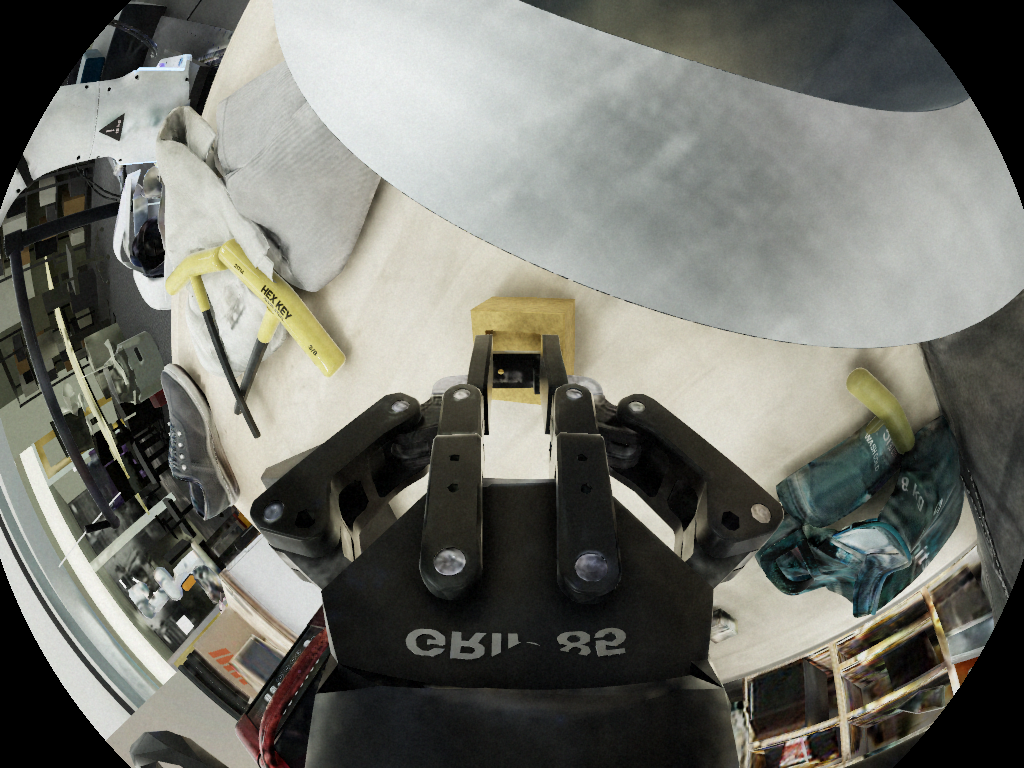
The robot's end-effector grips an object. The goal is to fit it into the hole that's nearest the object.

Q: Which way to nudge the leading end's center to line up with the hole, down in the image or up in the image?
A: Up

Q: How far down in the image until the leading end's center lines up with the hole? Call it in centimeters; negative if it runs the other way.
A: -0.2
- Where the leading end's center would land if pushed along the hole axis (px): (524, 358)

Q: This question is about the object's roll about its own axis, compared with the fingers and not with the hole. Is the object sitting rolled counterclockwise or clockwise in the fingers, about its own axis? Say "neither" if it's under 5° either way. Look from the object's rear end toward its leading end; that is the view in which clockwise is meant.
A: neither
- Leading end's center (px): (515, 369)
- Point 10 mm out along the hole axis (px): (506, 361)
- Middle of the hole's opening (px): (513, 352)

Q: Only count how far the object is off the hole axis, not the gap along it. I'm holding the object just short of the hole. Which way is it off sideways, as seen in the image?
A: Right.

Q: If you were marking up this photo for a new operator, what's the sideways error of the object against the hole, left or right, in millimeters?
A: Right, 5 mm
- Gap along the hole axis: 1.2 cm
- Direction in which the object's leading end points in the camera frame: [-0.01, -0.40, 0.92]

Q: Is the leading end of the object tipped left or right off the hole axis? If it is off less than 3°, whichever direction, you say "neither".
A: Left

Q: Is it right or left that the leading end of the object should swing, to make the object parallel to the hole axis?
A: Right
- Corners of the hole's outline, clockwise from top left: (485, 330), (541, 333), (541, 375), (488, 371)
